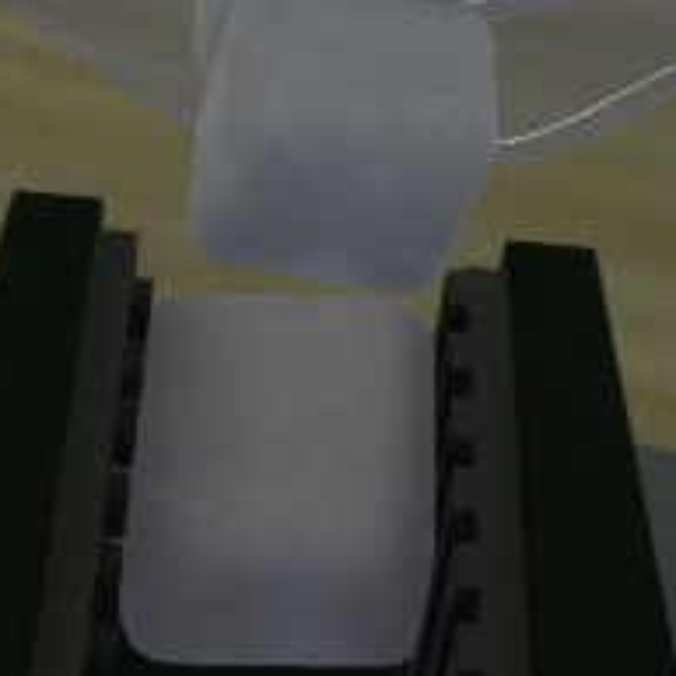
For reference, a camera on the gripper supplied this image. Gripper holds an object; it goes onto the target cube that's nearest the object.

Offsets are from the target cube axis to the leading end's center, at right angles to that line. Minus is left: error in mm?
-2.6 mm
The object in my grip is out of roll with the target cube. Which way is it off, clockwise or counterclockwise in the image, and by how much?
Counterclockwise, by 16.9°.
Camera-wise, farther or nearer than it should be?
Nearer
